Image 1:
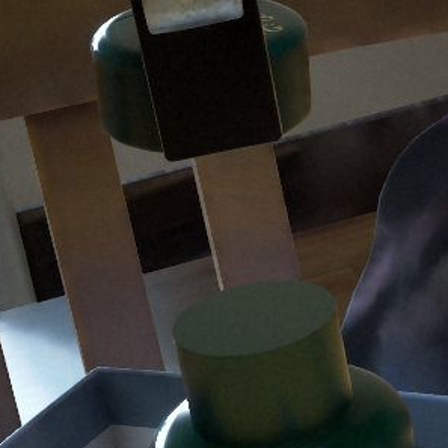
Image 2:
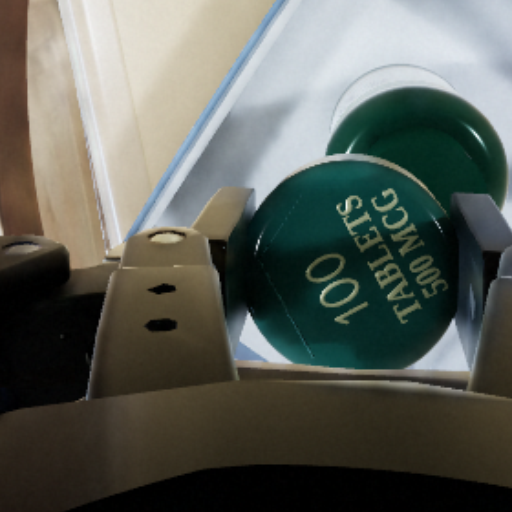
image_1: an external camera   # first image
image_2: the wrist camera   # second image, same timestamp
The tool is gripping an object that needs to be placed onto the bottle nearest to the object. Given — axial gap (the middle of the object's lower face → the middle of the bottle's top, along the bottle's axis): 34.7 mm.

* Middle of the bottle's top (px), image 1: (253, 316)
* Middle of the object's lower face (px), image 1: (206, 116)
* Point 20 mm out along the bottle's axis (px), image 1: (233, 220)
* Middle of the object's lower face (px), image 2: (350, 251)
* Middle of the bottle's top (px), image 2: (422, 202)
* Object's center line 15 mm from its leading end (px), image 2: (349, 269)
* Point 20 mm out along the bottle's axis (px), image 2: (430, 225)
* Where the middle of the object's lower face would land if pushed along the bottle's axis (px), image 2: (351, 206)
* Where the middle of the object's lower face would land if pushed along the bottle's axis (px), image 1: (240, 281)

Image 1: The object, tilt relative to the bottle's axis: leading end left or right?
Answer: Left

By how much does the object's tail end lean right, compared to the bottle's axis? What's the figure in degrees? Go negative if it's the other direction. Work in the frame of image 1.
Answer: 6

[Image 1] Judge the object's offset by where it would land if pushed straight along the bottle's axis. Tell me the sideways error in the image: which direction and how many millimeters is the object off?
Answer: Left, 1 mm

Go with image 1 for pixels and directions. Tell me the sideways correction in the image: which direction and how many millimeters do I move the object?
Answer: Right, 1 mm

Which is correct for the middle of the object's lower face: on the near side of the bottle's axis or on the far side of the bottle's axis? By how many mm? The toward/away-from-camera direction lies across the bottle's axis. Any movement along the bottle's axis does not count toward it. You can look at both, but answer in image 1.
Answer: Far side, 17 mm

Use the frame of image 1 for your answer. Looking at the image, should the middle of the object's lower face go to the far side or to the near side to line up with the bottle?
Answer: Near side

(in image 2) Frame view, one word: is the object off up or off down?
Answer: down

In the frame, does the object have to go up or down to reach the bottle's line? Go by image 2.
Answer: It has to go up in the frame.
